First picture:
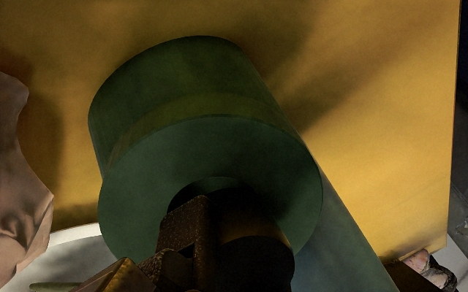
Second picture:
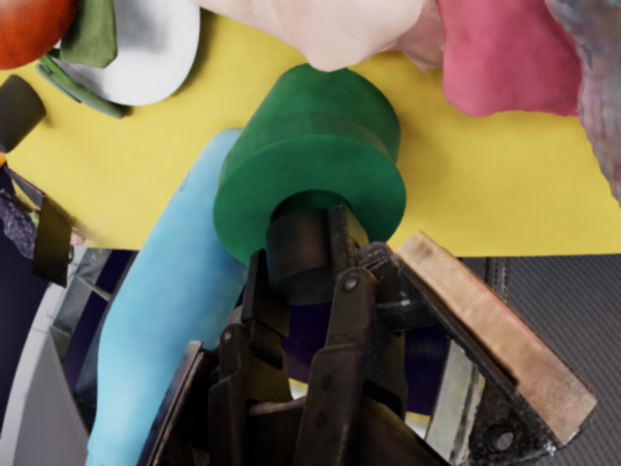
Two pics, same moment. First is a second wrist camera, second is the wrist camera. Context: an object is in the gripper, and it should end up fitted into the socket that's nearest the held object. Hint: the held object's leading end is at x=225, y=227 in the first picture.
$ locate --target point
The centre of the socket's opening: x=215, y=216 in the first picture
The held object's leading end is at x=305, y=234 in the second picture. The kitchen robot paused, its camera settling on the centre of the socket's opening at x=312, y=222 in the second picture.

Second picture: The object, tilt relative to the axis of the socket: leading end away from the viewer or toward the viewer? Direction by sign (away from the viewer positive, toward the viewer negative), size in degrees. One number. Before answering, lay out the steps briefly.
If it were straight, the object would be seen about 48° from end-on
It's seen about 56° from end-on
Its rear end leans 56 - 48 = 8° away from the viewer, so its leading end points toward the viewer
So: -8
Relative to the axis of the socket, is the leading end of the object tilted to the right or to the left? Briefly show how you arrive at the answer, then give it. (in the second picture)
Leading end at x=305, y=234
20 mm back along its center line: x=314, y=272
If it were straight, that would be at x=311, y=270
The difference has a component of 2.8 px to the right
At about 2.41 px/mm, that's 2.8 / 2.41 = 1.2 mm
Its rear end leans asin(1.2 / 20) = 3° that way, so its leading end points to the left
So: left
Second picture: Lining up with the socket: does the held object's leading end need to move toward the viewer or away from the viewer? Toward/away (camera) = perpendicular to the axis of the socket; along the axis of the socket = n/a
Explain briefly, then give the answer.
The second picture: leading end at x=305, y=234, socket at x=312, y=222
The first picture: leading end at x=225, y=227, socket at x=215, y=216
Let g be the gap along the axis, d the offset away from the second picture's camera, and s the offset to the right in the second picture
s ≈ -3.8 mm
In the second picture it looks 4.8 mm out along the axis: 0.73 g + 0.69 d + 0.01 s = 4.8
In the first picture it looks 3.4 mm across the axis (right is positive): 1.0 d - 0.09 s = 3.4
Solving: g = 3.7 mm, d = 3.1 mm
So: toward
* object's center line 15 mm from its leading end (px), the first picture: x=235, y=253
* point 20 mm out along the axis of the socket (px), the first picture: x=221, y=253
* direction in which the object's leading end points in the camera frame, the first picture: [-0.26, -0.41, 0.87]
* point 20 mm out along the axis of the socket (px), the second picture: x=318, y=257
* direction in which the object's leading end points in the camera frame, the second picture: [-0.19, -0.81, 0.56]
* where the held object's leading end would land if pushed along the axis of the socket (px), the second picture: x=304, y=227
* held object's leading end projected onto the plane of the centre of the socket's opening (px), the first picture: x=224, y=221
